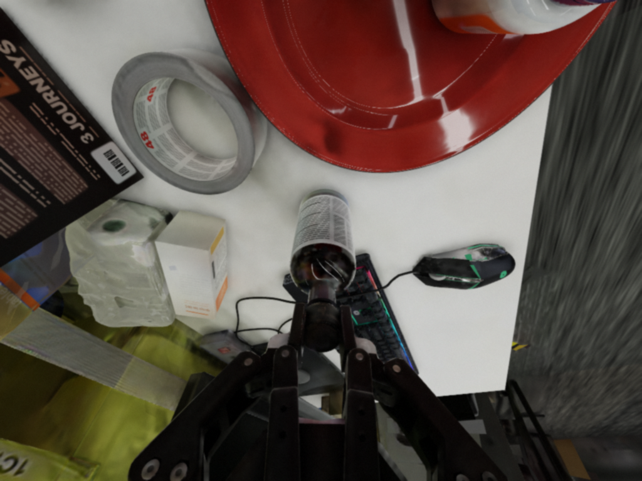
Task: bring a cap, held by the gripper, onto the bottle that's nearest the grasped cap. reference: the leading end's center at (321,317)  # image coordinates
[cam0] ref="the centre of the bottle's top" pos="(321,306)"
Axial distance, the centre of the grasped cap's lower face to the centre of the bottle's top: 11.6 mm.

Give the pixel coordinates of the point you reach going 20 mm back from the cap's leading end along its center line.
(321,337)

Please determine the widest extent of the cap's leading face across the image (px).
37 px

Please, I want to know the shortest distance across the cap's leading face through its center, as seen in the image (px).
30 px

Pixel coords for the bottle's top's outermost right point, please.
(336,306)

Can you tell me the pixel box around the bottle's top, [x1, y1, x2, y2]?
[307, 297, 336, 314]

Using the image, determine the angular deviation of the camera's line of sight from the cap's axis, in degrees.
38 degrees

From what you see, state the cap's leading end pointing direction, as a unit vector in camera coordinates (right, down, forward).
[0.01, -0.35, 0.94]

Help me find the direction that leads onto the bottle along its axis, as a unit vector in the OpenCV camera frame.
[0.03, -0.66, 0.75]

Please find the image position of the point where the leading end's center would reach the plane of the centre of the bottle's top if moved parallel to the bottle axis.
(321,303)

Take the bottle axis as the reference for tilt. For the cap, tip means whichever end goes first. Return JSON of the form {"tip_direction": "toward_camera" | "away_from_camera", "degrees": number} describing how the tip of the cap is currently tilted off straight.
{"tip_direction": "away_from_camera", "degrees": 21}

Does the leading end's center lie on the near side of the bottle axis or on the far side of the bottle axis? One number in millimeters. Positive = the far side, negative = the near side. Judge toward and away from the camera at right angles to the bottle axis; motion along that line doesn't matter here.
-3
